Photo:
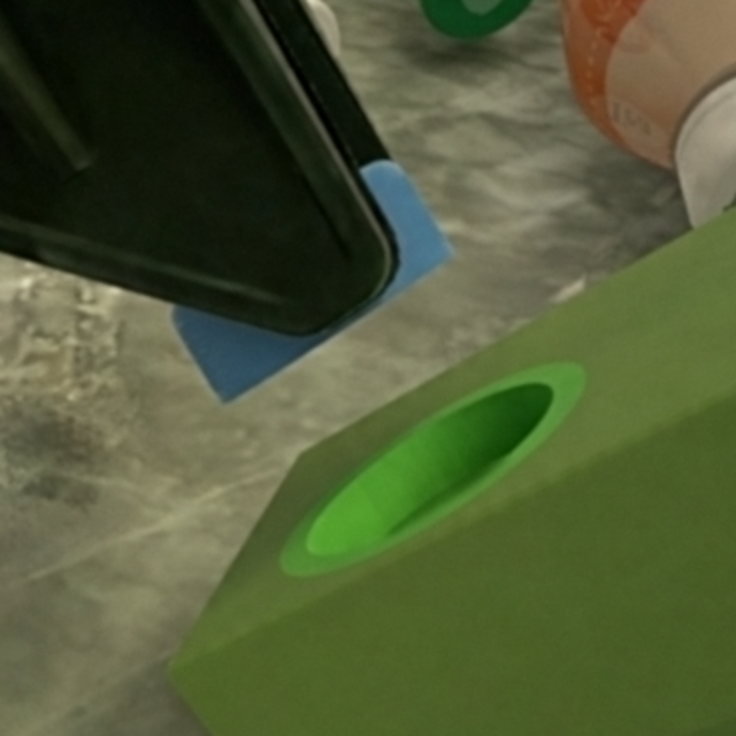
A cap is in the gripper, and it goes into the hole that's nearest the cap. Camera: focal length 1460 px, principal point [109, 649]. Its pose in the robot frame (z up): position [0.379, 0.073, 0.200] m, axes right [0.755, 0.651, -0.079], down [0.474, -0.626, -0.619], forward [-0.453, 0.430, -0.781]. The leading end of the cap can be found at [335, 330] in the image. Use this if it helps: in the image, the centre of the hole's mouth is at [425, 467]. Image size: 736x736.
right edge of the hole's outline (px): [549, 385]
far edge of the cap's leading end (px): [333, 328]
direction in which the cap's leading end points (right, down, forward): [0.55, 0.83, 0.12]
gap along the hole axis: 18.7 mm
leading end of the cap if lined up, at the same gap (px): [340, 340]
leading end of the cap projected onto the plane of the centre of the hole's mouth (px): [417, 453]
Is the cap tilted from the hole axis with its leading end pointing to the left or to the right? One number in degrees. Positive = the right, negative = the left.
-2
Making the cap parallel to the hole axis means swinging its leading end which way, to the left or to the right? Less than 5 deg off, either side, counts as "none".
none
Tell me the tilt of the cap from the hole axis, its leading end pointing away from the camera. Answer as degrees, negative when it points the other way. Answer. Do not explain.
-7
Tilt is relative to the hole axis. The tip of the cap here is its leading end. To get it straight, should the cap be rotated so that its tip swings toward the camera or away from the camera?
Away from the camera
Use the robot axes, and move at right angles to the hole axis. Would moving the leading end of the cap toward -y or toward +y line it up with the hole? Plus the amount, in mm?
-y, 5.2 mm
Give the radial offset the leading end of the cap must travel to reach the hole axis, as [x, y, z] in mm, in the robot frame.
[4.1, -5.2, 4.0]
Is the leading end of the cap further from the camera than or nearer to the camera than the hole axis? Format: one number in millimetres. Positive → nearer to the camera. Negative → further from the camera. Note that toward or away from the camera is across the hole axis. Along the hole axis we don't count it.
-7.7
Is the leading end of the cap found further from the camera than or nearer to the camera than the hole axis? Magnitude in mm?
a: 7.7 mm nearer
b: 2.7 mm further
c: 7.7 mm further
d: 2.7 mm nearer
c
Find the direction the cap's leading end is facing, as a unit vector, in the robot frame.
[0.75, -0.11, -0.65]
